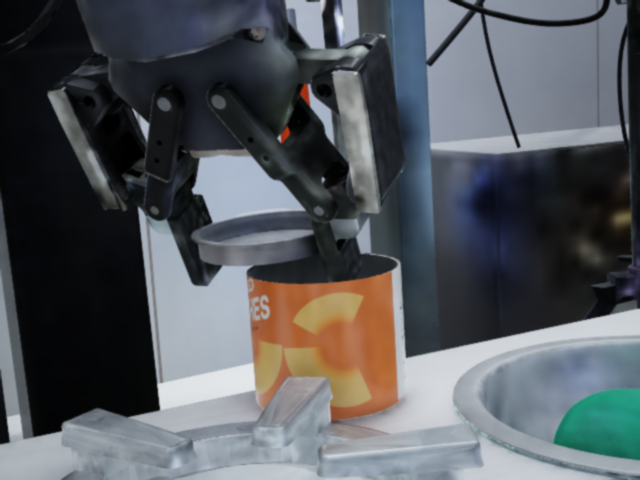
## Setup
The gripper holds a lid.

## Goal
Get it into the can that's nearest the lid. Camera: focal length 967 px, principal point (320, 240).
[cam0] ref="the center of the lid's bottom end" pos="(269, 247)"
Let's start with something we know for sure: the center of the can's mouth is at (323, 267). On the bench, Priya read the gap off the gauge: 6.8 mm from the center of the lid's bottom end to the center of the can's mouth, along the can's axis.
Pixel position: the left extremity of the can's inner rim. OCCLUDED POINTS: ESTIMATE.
(248, 272)
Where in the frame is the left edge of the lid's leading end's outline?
(200, 255)
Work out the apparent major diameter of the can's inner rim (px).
149
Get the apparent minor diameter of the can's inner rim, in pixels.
29
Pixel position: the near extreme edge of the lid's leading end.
(268, 264)
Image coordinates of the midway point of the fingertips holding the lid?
(278, 286)
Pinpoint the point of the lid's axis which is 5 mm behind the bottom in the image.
(267, 236)
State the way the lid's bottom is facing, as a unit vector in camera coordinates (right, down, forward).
[0.11, 0.97, 0.22]
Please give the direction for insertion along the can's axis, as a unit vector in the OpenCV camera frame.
[0.06, 0.98, 0.17]
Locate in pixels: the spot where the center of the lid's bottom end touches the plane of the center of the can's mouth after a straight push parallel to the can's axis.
(270, 262)
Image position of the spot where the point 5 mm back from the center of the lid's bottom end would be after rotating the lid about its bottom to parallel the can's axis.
(268, 236)
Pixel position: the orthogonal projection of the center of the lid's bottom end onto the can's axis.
(322, 251)
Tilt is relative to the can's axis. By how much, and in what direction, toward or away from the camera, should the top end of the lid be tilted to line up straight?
3° away from the camera
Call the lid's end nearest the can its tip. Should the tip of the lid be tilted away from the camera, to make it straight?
No
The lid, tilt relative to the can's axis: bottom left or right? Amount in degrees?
3° right
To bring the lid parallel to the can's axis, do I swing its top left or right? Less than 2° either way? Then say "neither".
right
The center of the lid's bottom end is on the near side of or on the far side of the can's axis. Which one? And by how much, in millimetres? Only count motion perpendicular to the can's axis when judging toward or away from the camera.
19.3 mm to the far side
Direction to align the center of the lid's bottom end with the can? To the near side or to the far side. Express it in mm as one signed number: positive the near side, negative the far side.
19.3
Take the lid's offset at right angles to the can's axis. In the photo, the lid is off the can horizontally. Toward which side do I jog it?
The right side
